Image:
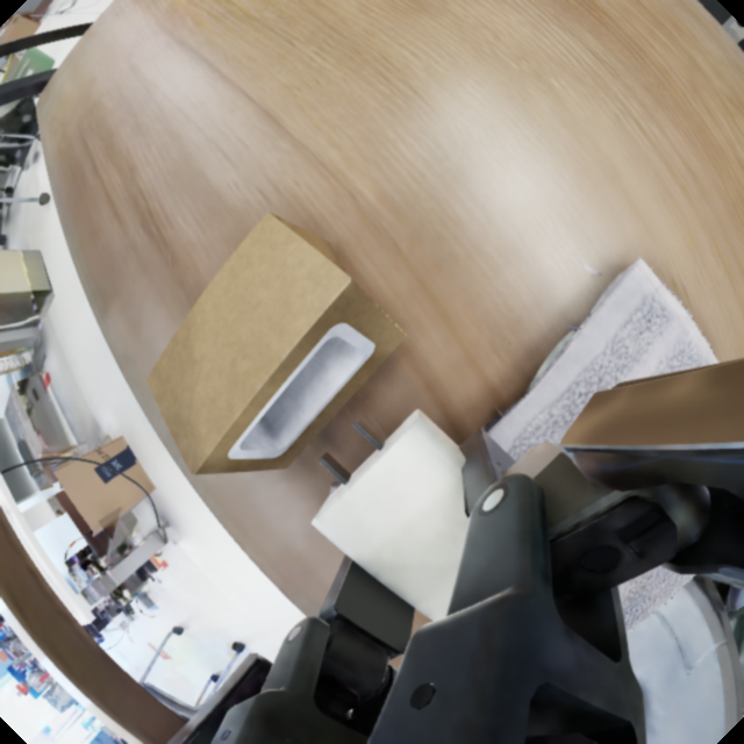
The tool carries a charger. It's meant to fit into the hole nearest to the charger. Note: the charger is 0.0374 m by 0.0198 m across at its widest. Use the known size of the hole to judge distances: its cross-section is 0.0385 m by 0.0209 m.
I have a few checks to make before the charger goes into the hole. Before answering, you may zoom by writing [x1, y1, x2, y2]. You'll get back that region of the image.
[170, 250, 610, 690]
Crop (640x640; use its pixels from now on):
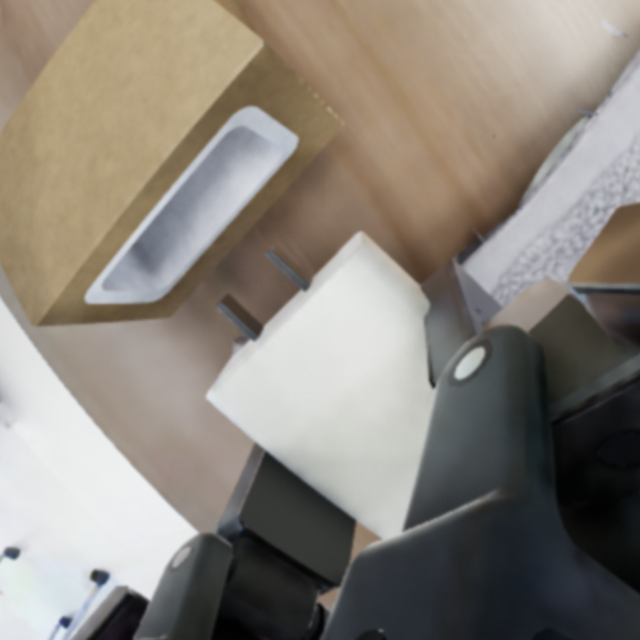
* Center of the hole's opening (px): [193, 219]
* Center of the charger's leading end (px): [245, 274]
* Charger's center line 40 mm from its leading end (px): [409, 422]
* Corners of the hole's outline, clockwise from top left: [236, 120], [287, 151], [164, 291], [95, 291]
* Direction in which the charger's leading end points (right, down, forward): [-0.72, -0.69, 0.07]
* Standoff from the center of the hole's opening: 13.7 mm
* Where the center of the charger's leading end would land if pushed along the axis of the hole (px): [199, 219]
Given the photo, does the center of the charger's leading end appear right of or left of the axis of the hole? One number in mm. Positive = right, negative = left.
0.7
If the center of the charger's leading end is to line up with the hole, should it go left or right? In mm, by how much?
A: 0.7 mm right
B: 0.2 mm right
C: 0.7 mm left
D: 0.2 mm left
C
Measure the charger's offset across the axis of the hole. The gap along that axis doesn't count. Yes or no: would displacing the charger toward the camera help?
Yes
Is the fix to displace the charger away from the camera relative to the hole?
No
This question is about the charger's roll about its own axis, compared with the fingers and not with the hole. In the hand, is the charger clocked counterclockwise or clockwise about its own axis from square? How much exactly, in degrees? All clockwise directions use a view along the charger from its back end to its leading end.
Clockwise, 9°
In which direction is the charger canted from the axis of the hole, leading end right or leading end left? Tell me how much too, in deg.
Left, 6°
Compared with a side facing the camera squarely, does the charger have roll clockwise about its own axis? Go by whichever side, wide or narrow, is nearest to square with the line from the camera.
No
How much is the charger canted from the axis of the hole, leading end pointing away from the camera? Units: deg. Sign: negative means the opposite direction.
-18
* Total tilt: 19°
